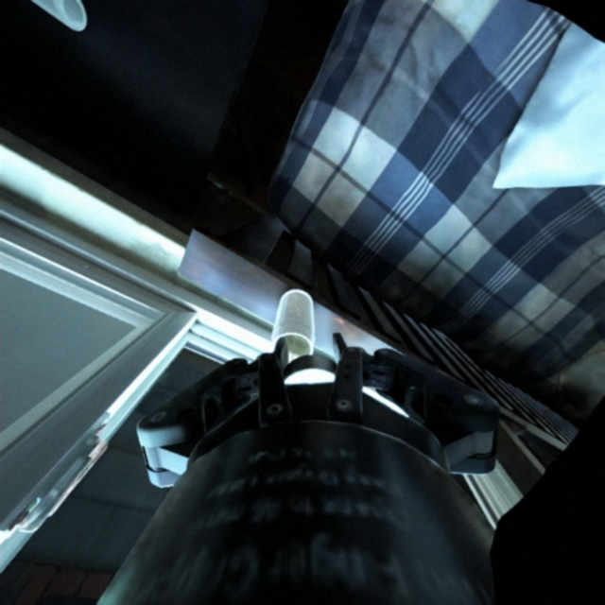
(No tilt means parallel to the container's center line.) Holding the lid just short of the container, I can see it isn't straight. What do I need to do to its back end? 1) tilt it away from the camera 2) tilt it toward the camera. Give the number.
1

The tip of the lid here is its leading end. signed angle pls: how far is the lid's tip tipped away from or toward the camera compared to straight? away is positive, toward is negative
+2.8°

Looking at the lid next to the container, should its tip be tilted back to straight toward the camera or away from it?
Its tip should be tilted back toward the camera.

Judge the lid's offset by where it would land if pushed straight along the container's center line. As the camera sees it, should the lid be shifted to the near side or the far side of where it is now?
the far side

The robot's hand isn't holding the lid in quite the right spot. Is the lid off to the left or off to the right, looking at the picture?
It's off to the right.
